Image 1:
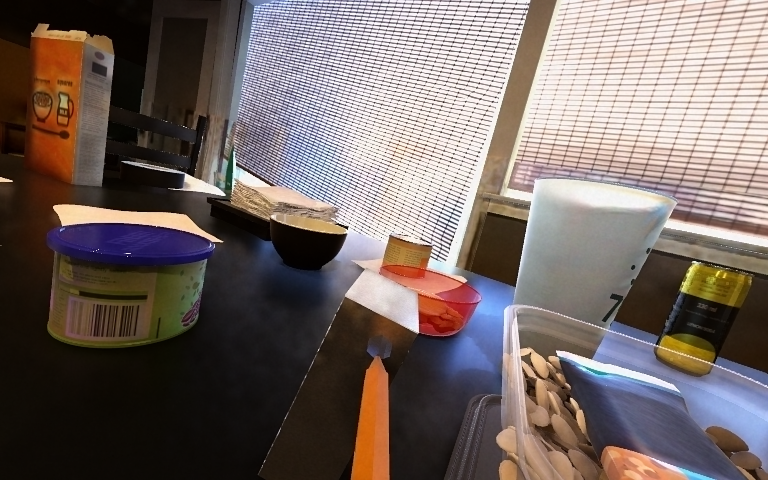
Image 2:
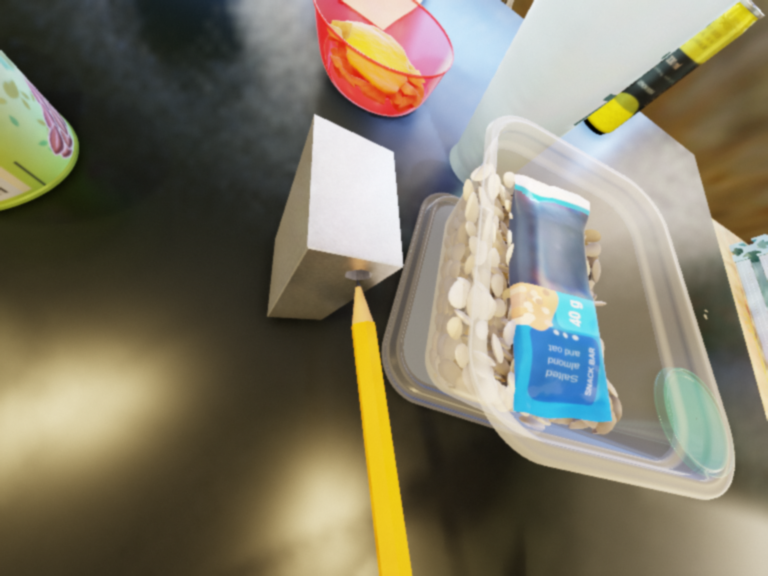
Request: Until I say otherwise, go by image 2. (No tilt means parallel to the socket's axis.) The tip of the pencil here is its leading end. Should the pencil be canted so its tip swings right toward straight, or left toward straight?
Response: Right

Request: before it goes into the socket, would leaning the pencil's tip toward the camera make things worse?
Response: no

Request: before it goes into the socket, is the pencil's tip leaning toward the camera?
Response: no

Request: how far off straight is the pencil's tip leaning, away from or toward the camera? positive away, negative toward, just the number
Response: +3°

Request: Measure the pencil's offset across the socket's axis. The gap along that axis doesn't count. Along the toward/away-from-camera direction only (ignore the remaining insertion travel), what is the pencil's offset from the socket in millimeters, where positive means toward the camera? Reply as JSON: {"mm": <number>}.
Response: {"mm": -2.5}
